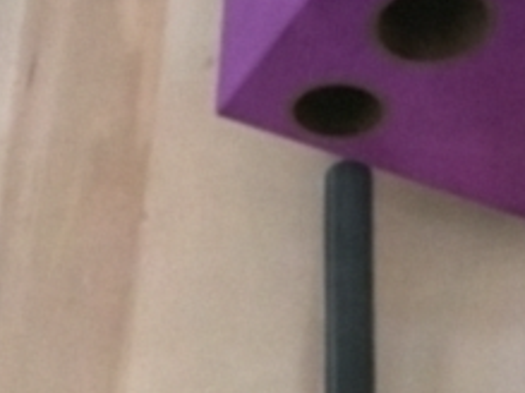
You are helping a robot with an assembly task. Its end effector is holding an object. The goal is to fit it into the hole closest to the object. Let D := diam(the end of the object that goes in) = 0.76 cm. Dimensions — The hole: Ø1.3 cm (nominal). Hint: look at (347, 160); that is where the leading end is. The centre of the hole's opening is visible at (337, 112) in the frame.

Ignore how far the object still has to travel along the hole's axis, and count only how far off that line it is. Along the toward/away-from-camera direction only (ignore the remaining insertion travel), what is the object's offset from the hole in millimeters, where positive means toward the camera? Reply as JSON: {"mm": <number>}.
{"mm": 3}
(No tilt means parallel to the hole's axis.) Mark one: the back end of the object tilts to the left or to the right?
right
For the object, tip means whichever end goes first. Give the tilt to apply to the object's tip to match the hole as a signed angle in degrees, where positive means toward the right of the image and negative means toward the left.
+4°
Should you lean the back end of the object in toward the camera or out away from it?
toward
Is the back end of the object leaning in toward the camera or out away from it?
away
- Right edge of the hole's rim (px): (383, 113)
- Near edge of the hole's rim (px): (338, 84)
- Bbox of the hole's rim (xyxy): [293, 85, 382, 136]
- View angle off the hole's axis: 59°
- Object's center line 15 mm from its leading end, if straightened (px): (341, 264)
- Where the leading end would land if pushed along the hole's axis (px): (351, 100)
